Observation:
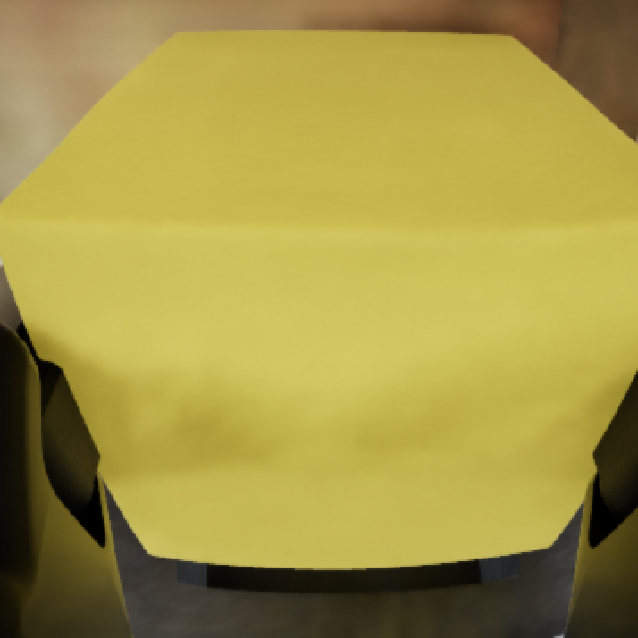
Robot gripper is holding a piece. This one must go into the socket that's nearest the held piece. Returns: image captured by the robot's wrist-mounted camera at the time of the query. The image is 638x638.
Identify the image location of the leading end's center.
(345, 416)

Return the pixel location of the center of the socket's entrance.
(345, 438)

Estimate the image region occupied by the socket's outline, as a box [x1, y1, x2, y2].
[174, 303, 522, 583]

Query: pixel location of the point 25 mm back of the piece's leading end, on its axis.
(346, 315)

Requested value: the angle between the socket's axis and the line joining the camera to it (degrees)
19

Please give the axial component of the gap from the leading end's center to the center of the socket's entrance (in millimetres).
12.0

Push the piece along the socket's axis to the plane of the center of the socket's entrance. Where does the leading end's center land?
(342, 437)

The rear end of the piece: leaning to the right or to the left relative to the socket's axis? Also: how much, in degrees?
3 deg left

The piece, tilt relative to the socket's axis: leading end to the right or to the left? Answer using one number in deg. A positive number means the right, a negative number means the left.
3

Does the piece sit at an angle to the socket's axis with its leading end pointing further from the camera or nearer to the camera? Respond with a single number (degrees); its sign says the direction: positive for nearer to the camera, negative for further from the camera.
16

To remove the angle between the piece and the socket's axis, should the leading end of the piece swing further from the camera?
yes

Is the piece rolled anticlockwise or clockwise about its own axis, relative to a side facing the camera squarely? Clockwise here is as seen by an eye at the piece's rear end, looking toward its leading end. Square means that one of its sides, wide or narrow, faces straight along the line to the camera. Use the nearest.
anticlockwise
